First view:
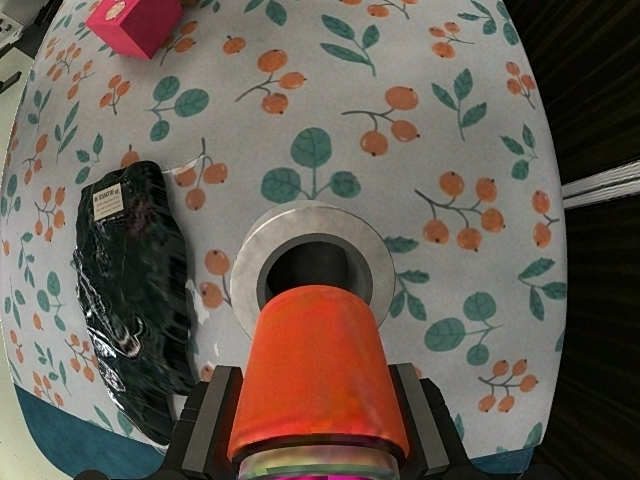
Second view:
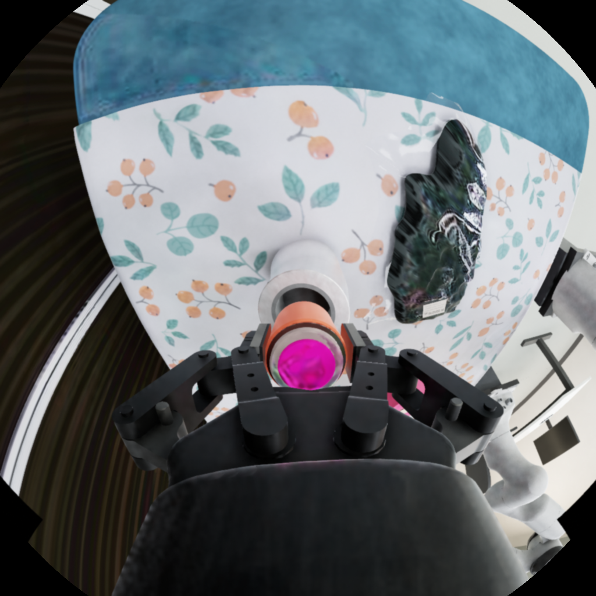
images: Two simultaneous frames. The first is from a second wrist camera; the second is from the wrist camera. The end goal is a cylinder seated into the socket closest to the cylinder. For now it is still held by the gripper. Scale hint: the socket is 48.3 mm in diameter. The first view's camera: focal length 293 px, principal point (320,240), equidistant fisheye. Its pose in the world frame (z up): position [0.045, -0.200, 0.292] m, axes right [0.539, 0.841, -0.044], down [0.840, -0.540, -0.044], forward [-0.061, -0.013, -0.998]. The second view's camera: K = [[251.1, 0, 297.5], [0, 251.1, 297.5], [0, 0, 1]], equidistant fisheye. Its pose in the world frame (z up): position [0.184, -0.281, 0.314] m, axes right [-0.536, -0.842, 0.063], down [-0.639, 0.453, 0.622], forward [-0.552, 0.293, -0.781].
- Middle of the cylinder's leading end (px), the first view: (316,333)
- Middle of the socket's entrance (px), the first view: (316,292)
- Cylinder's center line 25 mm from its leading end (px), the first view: (318,389)
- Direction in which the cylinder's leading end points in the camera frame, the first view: [-0.03, -0.43, 0.90]
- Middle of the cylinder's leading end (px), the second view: (303,331)
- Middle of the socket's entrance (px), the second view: (302,314)
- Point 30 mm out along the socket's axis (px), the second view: (297,332)
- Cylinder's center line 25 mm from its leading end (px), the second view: (304,343)
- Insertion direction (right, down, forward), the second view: [0.15, -0.41, 0.90]
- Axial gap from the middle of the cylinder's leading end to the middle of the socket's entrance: 32.0 mm
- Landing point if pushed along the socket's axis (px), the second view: (308,311)
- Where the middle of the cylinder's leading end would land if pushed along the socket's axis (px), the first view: (305,299)

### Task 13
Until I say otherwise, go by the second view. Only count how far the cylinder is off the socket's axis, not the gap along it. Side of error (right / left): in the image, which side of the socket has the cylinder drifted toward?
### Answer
Right

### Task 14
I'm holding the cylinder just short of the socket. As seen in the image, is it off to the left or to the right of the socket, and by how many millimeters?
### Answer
To the right, 4.1 mm

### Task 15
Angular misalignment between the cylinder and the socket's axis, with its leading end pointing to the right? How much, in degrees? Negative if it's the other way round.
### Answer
-4.6

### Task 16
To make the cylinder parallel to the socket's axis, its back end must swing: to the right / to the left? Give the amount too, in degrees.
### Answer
4.6 degrees left

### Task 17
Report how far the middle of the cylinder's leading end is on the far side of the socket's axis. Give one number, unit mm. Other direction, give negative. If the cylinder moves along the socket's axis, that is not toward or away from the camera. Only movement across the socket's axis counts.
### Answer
-4.2

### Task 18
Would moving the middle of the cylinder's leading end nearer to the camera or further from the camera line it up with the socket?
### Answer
Further

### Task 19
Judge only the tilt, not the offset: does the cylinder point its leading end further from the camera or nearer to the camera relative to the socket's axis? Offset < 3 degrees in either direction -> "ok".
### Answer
Further

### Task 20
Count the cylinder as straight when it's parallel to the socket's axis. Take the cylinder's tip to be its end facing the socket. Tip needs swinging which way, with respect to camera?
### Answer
Toward the camera.

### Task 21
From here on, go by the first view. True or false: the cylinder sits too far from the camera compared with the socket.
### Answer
True

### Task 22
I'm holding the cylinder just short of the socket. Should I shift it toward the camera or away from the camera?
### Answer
I should shift it toward the camera.

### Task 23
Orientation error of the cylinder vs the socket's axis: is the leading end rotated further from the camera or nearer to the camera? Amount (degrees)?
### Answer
11.1 degrees nearer

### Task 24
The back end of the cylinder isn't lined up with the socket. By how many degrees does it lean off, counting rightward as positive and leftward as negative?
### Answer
-11.5°
